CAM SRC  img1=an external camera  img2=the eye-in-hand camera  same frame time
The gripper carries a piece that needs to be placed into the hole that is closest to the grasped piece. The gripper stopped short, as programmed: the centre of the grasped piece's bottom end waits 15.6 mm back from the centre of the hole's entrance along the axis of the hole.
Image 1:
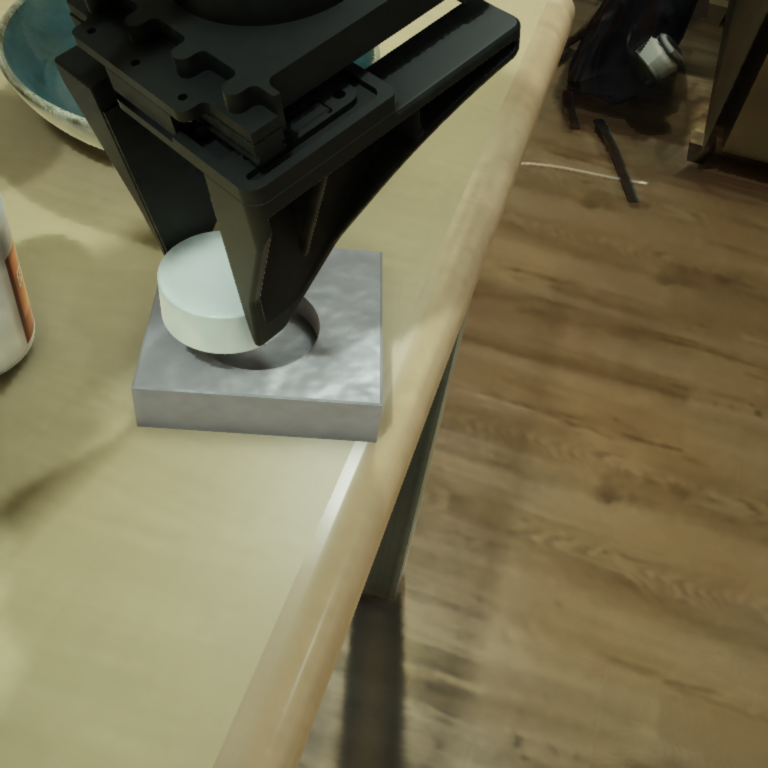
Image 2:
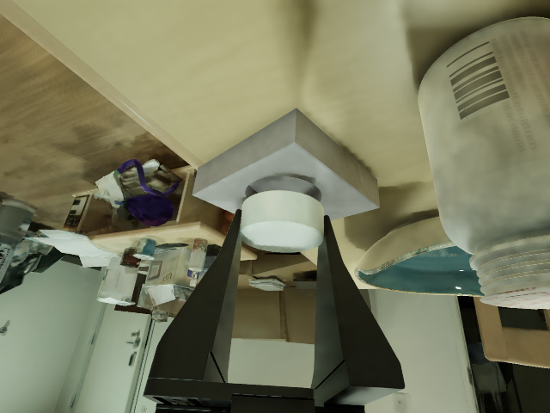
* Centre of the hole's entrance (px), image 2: [283, 196]
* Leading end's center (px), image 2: [282, 210]
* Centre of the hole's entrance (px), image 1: [256, 323]
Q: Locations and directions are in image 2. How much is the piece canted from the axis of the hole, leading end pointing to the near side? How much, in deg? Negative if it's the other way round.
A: -1
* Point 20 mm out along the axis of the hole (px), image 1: [256, 282]
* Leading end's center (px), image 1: [227, 308]
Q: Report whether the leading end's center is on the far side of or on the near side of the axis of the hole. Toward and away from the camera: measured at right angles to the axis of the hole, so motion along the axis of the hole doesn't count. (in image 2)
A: Near side
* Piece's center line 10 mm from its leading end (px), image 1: [225, 286]
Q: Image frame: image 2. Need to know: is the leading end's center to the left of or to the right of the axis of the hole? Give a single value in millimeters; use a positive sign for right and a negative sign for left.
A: +0.1
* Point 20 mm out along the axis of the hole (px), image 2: [281, 226]
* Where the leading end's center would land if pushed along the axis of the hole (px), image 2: [284, 185]
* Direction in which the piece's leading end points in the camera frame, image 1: [-0.09, 0.66, 0.74]
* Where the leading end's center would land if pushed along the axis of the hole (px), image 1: [228, 339]
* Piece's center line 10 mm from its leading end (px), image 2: [281, 227]
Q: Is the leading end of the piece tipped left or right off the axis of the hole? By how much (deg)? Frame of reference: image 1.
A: 1 degree right
